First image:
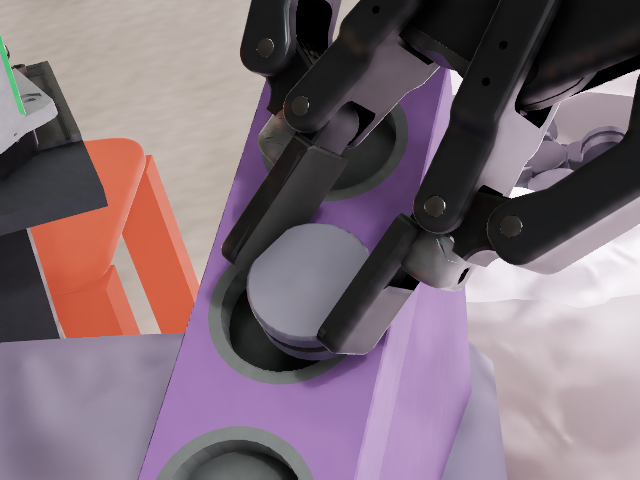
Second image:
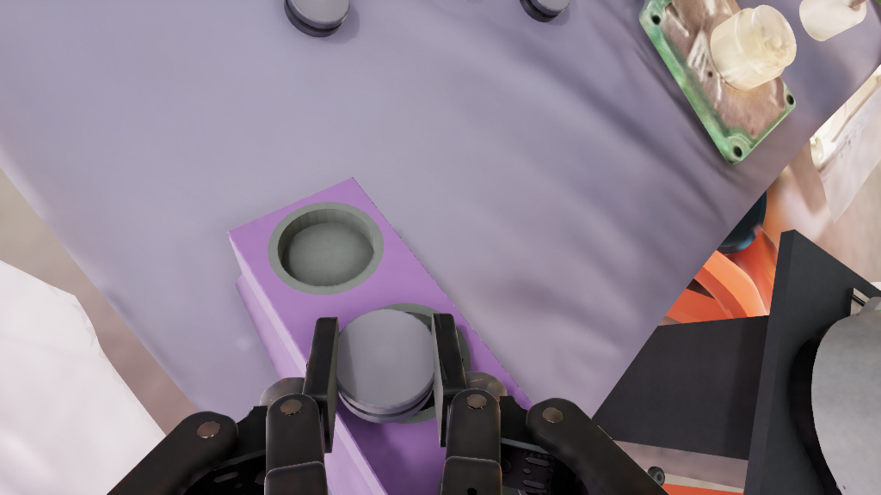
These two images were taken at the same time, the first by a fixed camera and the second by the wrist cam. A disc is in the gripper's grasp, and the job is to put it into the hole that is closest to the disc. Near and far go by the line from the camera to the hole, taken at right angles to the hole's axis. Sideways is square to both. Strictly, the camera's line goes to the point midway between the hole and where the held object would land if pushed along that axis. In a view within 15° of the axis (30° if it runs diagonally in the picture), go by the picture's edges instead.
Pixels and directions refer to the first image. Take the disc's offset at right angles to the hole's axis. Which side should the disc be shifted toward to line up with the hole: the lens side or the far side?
the far side

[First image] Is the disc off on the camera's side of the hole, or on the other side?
the camera's side

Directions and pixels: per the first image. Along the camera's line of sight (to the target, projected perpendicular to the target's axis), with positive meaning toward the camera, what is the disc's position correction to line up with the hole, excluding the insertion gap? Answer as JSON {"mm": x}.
{"mm": -4.2}

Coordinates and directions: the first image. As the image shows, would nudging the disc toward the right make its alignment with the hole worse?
Yes

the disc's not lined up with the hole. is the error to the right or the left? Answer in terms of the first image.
to the right
